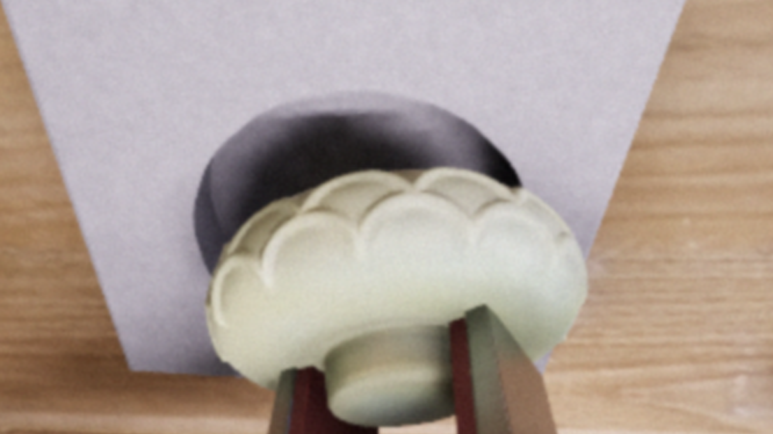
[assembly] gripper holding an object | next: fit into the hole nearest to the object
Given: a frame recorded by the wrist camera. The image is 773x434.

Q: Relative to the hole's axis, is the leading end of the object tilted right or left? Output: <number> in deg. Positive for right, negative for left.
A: -8

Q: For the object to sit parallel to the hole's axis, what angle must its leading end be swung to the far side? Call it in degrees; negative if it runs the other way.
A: 17

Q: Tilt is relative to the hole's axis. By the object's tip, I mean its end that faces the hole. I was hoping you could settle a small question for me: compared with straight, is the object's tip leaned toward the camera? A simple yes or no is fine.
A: Yes

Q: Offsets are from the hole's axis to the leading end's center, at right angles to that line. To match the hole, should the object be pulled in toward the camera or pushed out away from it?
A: Pushed out

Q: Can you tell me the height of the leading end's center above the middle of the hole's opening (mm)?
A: 8.9 mm

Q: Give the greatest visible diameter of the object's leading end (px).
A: 329 px

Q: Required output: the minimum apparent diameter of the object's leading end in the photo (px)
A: 172 px

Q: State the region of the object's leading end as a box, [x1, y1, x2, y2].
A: [225, 161, 553, 337]

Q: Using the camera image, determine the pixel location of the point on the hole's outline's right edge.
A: [527, 252]

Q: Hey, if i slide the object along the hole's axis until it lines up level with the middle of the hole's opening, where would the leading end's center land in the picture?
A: [388, 239]

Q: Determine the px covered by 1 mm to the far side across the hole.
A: 3.7

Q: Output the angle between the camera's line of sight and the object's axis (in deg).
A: 59 deg

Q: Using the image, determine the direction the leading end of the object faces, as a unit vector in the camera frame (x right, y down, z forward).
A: [-0.06, -0.83, 0.55]

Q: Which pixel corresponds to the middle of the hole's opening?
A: [358, 245]

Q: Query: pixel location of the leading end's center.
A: [387, 268]
